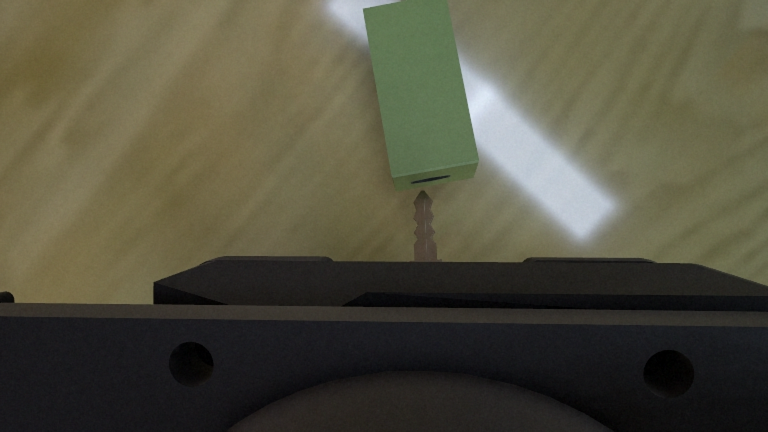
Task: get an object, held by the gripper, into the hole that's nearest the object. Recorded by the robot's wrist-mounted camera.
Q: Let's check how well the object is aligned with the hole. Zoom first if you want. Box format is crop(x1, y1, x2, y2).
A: crop(340, 160, 470, 290)
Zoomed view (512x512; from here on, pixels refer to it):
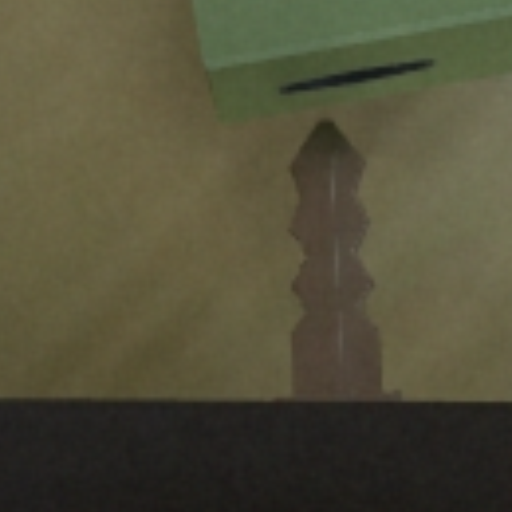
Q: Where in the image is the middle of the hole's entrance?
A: (356,76)
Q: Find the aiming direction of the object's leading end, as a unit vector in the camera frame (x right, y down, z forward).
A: [-0.03, -0.96, 0.28]
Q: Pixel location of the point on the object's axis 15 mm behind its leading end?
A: (335,348)
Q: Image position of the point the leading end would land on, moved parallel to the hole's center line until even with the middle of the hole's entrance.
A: (318,83)
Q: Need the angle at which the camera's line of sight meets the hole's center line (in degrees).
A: 77°
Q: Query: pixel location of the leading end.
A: (325,122)
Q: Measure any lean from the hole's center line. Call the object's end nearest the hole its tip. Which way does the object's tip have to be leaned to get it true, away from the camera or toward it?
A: Toward
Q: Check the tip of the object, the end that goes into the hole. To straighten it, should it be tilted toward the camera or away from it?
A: Toward the camera
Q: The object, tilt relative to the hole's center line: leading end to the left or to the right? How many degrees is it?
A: Right, 7°
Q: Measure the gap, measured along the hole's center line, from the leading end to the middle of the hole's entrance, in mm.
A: 2.6 mm
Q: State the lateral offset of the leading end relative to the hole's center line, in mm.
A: 2.5 mm
